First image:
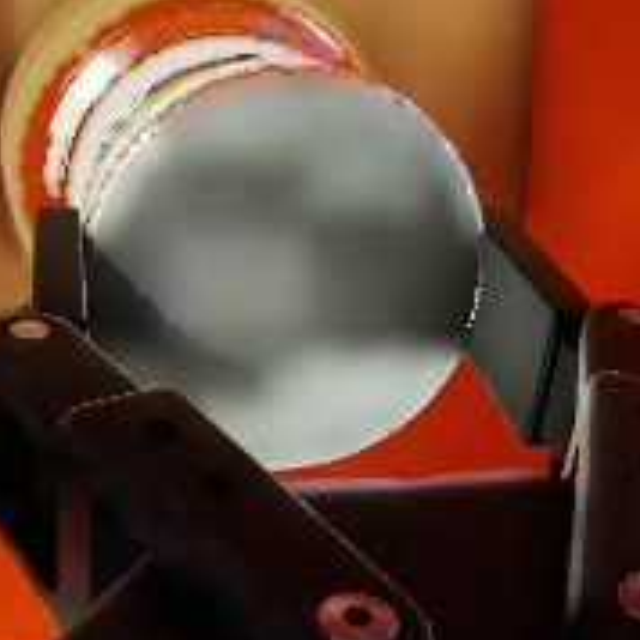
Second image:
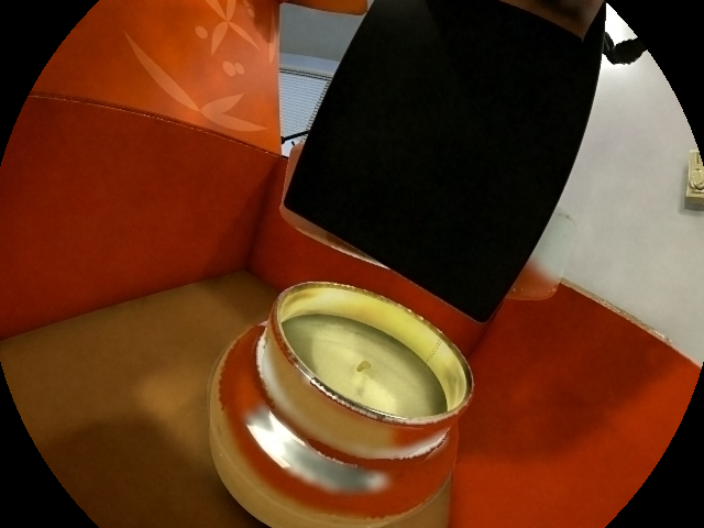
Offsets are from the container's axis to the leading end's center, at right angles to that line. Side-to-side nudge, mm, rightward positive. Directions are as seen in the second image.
1.9 mm

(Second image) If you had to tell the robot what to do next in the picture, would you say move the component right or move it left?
I'd say move it right.

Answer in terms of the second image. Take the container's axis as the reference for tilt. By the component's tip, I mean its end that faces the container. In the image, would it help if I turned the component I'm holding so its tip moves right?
No

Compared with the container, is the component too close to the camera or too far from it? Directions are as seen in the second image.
Too close

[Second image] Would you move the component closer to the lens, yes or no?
No

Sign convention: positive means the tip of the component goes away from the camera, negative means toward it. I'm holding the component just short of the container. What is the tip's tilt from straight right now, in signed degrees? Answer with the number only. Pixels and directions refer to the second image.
7

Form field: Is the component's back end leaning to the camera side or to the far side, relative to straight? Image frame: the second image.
The back end leans 7° to the camera side.

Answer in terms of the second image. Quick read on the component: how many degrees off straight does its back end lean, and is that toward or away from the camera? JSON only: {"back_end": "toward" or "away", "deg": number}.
{"back_end": "toward", "deg": 7}
